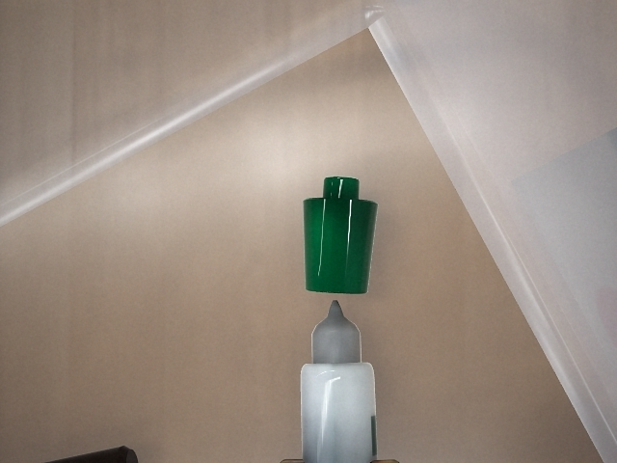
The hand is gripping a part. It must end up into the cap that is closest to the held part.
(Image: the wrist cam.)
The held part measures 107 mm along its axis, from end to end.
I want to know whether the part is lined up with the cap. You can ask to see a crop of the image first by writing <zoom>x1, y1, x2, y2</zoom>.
<zoom>230, 243, 450, 463</zoom>
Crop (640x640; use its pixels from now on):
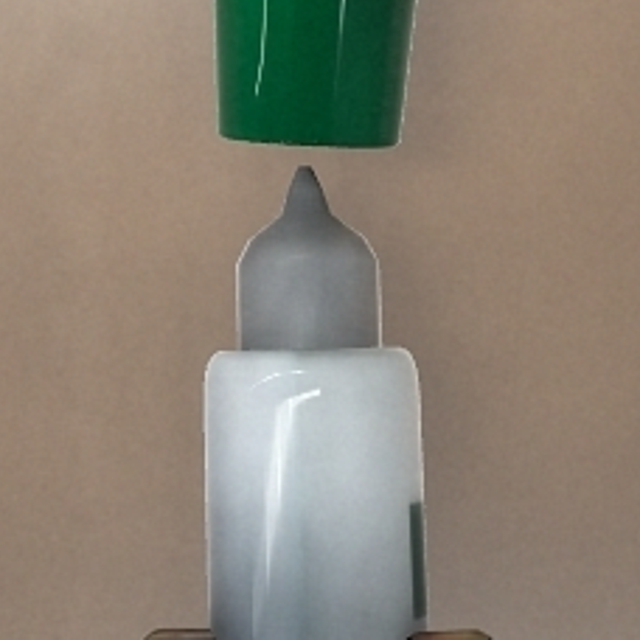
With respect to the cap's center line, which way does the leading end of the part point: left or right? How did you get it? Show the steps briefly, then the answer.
Leading end at [304, 166]
30 mm back along its center line: [315, 538]
If it were straight, that would be at [287, 527]
The difference has a component of 28.9 px right
At about 12.21 px/mm, that's 28.9 / 12.21 = 2.4 mm
Its tail end leans asin(2.4 / 30) = 5° that way, so its leading end points left
Final answer: Left
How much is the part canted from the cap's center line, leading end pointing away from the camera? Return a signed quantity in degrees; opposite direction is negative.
+9
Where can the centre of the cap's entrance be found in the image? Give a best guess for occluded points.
[308, 141]
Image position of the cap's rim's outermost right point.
[391, 145]
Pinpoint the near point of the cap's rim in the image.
[308, 145]
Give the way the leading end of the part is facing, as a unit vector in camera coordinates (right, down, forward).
[-0.02, -0.98, 0.20]
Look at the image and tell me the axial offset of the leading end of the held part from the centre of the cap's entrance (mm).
2.3 mm
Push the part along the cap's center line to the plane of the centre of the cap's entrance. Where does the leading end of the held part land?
[305, 139]
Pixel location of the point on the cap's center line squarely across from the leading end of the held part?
[306, 169]
